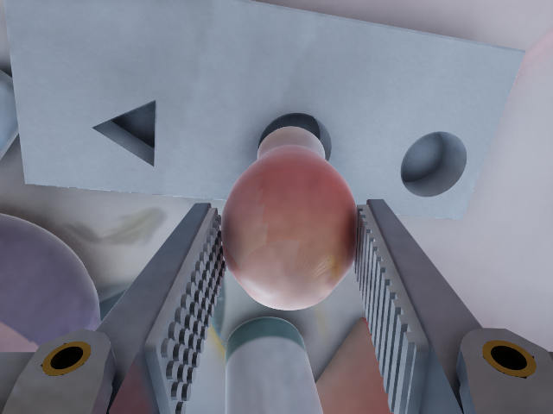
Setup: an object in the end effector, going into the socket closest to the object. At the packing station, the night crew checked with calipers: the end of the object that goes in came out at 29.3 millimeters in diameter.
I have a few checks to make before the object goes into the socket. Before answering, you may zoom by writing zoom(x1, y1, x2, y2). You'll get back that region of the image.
zoom(160, 70, 440, 350)
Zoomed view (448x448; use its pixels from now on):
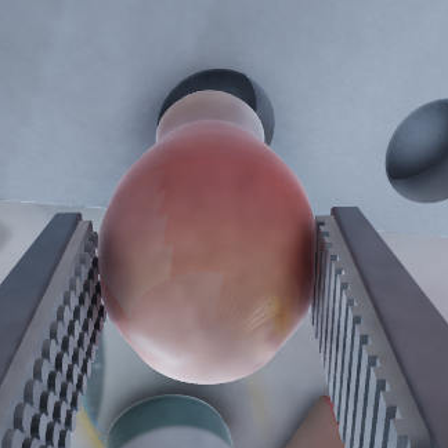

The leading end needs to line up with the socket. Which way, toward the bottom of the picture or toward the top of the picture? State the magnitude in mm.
Up, 0.1 mm

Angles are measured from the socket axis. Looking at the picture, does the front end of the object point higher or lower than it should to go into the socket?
higher

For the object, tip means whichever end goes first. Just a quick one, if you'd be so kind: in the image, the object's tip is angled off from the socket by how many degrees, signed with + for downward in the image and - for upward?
-10°

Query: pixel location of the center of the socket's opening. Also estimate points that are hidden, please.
[216, 128]

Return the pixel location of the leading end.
[210, 136]
